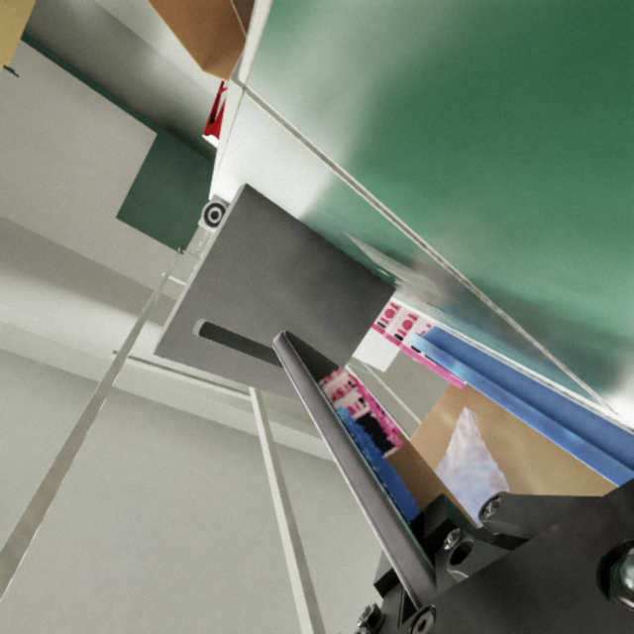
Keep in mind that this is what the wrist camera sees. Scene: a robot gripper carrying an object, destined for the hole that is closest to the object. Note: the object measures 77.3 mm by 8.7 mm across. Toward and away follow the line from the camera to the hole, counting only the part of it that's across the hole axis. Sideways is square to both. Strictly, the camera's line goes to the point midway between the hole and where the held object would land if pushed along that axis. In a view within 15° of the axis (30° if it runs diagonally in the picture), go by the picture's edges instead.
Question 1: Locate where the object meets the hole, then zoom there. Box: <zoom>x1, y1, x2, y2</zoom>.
<zoom>120, 260, 430, 570</zoom>
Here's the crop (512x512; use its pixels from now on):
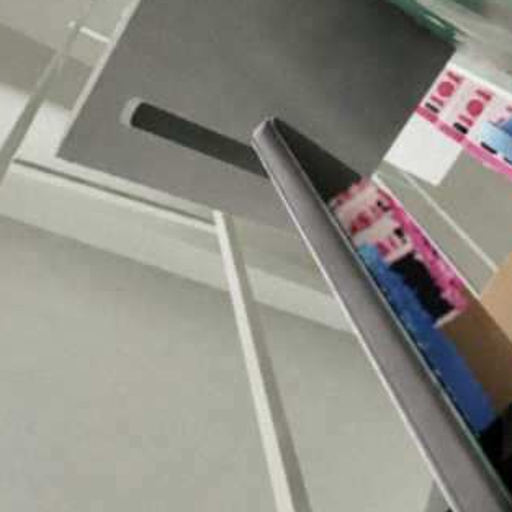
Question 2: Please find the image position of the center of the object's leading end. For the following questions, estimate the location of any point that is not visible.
[330, 167]
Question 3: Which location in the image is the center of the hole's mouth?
[234, 153]
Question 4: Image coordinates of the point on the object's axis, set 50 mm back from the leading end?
[416, 288]
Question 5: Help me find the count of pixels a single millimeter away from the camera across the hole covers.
2.3
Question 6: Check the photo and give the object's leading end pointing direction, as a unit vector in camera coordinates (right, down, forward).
[-0.43, -0.50, 0.75]
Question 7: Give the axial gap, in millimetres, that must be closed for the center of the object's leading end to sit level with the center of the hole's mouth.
31 mm
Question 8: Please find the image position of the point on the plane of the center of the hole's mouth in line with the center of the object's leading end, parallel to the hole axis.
[302, 128]
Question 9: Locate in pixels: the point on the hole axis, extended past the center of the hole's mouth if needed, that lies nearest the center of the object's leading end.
[250, 197]
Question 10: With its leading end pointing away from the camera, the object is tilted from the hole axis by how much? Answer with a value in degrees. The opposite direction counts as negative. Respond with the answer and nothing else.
-12
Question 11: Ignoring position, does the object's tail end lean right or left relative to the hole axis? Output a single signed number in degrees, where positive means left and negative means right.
-2
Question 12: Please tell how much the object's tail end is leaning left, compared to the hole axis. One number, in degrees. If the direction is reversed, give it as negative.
-2
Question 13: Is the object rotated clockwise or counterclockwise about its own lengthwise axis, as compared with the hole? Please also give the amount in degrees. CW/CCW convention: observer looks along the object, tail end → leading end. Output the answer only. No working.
clockwise, 11°
